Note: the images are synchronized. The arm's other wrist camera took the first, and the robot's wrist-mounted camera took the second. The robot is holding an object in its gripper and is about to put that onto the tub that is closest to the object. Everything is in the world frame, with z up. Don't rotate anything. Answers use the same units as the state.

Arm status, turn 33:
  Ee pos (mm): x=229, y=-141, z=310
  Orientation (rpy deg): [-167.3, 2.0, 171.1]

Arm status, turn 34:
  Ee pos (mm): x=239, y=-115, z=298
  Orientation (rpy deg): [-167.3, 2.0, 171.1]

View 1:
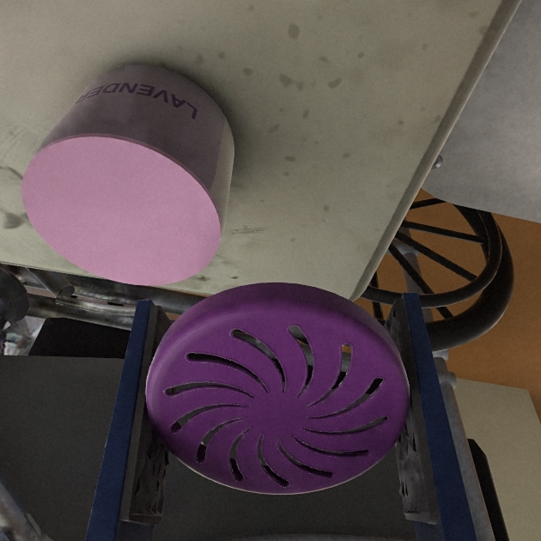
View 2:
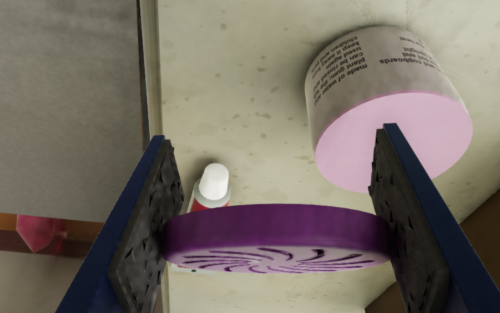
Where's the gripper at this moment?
x=239, y=-115, z=298

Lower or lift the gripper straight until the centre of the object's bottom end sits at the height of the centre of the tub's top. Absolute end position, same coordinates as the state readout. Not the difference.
x=239, y=-115, z=255

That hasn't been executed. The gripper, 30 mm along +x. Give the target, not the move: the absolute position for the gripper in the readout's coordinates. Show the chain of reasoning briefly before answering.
Now at x=239, y=-115, z=298
Move by x=30, y=0, z=0
x: 239 + 30 = 269
y: -115 + 0 = -115
z: 298 + 0 = 298
Final answer: x=269, y=-115, z=298

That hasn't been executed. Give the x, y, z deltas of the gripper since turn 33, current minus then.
x=10, y=26, z=-12
